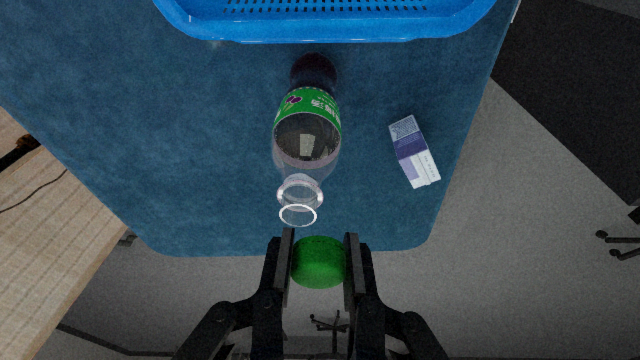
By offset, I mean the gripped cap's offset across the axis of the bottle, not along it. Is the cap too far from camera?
No
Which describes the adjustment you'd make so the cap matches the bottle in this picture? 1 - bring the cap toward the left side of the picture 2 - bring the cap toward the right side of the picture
1
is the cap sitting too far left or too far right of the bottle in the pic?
too far right
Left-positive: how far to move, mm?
14.5 mm
